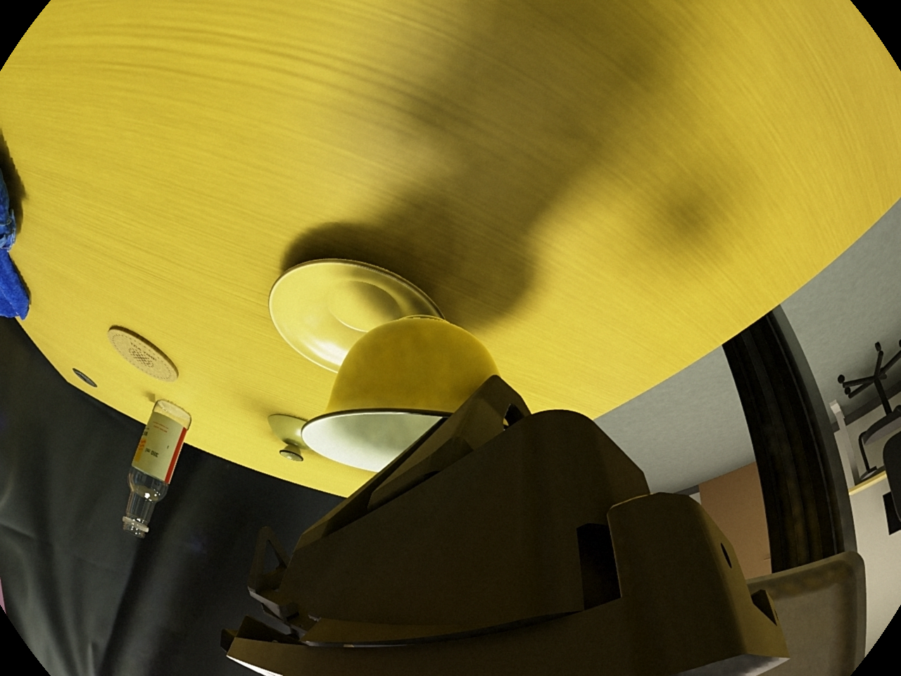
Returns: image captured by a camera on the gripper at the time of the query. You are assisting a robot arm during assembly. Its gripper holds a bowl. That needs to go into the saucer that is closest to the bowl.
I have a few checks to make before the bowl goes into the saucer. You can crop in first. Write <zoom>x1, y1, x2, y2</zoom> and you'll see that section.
<zoom>110, 90, 660, 640</zoom>
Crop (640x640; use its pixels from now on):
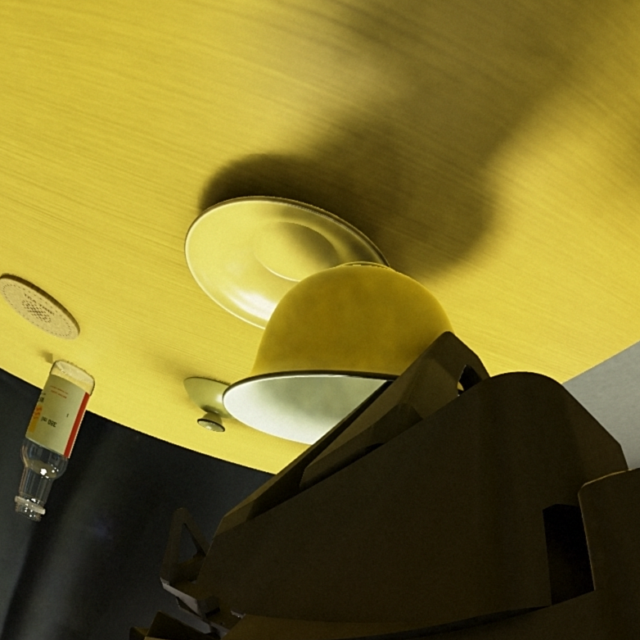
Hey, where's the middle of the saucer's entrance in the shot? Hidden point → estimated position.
(285, 282)
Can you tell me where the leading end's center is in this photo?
(364, 286)
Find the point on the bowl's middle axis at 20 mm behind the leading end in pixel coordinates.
(361, 330)
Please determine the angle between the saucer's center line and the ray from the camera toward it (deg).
56
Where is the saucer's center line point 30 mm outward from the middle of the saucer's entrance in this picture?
(267, 342)
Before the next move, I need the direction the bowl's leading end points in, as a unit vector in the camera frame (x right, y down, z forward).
[0.01, -0.83, 0.55]
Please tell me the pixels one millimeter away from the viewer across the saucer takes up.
1.3
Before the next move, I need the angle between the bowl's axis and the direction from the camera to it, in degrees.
56
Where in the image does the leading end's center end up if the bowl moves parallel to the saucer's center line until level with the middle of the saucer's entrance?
(365, 278)
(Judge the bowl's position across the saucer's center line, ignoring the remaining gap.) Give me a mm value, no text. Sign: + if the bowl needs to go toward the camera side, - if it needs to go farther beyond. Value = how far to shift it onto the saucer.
-17.2
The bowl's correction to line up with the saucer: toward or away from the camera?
Away
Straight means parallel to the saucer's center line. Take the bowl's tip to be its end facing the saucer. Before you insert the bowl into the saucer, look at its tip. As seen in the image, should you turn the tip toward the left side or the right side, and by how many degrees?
The right side, 6 degrees
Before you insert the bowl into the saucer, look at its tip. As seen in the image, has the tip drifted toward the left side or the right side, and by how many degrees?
The left side, 6 degrees
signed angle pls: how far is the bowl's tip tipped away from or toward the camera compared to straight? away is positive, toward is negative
-2°
